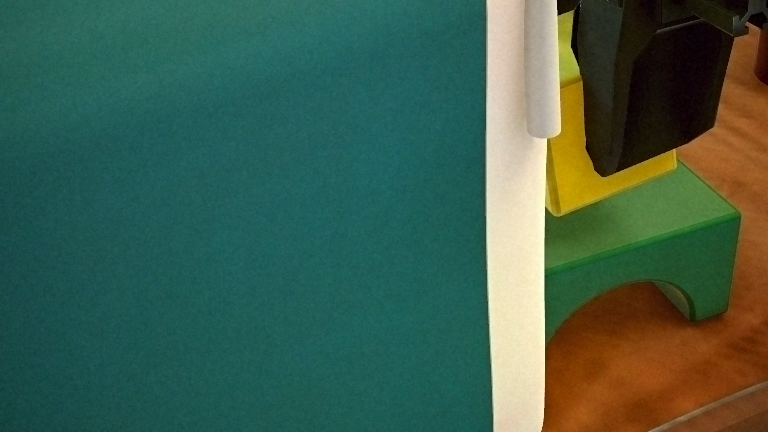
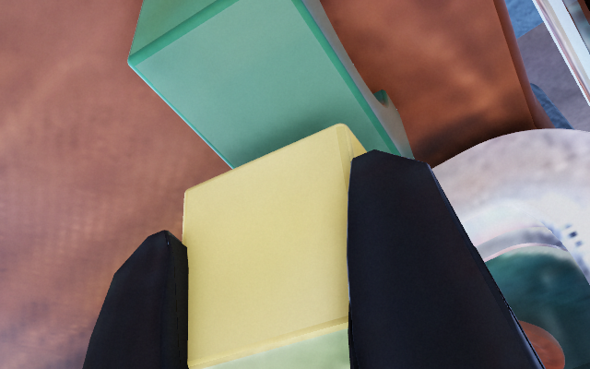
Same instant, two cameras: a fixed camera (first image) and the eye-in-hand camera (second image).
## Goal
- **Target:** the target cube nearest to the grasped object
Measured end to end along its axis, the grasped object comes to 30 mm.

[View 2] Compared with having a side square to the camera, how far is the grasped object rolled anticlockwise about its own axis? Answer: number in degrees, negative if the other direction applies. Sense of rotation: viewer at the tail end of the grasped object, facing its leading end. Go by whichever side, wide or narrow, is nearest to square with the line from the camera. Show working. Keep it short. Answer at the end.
Across its leading end, its midline runs from (232, 226) to (381, 168)
Square to the camera, that would run from (218, 207) to (388, 189)
So it's rolled about 26° anticlockwise
=> 26
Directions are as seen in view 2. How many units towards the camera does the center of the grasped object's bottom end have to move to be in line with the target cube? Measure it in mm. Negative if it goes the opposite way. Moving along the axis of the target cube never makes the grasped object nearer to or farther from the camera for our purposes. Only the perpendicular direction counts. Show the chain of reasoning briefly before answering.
View 2: leading end at (302, 198), target cube at (298, 141)
View 1: leading end at (584, 164), target cube at (590, 213)
Let g be the gap along the axis, d the offset away from view 2's camera, and s the offset to the right in view 2
s ≈ -0.3 mm
In view 2 it looks 10.0 mm out along the axis: 0.66 g + 0.75 d = 10.0
In view 1 it looks -1.8 mm across the axis (right is positive): -1.0 d + 0.08 s = -1.8
Solving: g = 13.1 mm, d = 1.8 mm
=> 1.8
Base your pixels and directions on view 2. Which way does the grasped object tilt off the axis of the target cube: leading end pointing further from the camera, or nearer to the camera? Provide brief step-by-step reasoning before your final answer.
If it were straight, the grasped object would be seen about 48° from end-on
It's seen about 56° from end-on
Its tail end leans 56 - 48 = 8° further from the camera, so its leading end points nearer to the camera
=> Nearer
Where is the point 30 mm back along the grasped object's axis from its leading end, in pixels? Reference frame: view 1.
(567, 41)
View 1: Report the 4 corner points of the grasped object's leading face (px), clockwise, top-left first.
(496, 158), (608, 114), (679, 170), (555, 220)
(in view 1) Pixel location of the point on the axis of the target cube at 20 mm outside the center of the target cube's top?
(593, 137)
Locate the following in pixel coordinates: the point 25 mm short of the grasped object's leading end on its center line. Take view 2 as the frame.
(317, 338)
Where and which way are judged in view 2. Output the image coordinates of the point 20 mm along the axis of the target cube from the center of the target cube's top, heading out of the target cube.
(307, 222)
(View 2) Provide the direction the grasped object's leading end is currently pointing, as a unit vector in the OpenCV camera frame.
[-0.08, -0.81, 0.59]
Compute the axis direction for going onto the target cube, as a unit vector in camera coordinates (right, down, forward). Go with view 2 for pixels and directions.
[-0.07, -0.71, 0.70]
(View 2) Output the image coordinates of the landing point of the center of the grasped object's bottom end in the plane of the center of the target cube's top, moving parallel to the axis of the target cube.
(297, 148)
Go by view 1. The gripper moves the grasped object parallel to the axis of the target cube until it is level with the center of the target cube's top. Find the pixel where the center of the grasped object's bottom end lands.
(582, 212)
